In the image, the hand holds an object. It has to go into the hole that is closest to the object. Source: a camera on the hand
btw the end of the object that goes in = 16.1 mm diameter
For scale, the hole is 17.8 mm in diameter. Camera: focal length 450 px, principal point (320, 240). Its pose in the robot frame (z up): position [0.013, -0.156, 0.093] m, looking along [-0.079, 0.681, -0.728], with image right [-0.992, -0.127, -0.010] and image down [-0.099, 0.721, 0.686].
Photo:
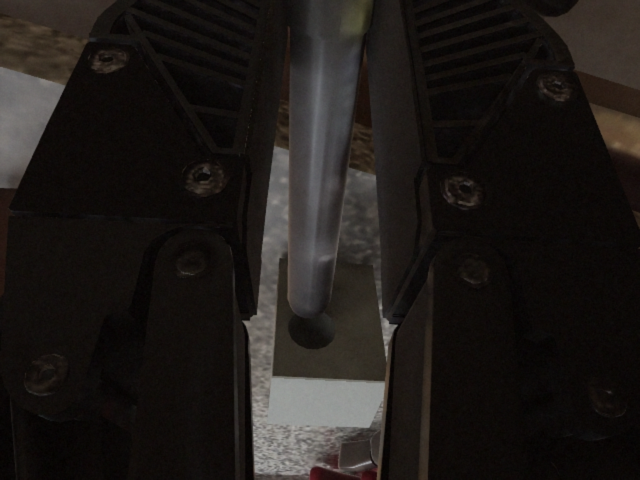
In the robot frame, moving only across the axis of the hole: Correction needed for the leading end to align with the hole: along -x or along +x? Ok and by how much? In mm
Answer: -x, 2.1 mm

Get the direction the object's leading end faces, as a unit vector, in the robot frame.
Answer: [-0.06, 1.00, -0.02]

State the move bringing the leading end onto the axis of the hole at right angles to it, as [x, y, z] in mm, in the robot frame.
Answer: [-2.1, 0.0, 6.5]

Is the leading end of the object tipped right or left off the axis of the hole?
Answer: right

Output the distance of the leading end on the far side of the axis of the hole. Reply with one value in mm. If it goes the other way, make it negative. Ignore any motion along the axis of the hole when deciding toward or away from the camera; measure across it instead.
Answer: 6.2

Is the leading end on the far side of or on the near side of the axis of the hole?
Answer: far side

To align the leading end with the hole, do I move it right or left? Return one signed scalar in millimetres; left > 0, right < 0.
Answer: -2.9

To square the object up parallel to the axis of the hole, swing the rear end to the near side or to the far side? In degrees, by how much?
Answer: far side, 1°
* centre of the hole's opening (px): (312, 328)
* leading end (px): (308, 303)
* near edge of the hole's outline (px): (308, 349)
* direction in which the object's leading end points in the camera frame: [-0.06, 0.71, 0.70]
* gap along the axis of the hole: 6.5 mm
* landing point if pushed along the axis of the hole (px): (306, 313)
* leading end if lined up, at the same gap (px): (314, 317)
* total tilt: 4°
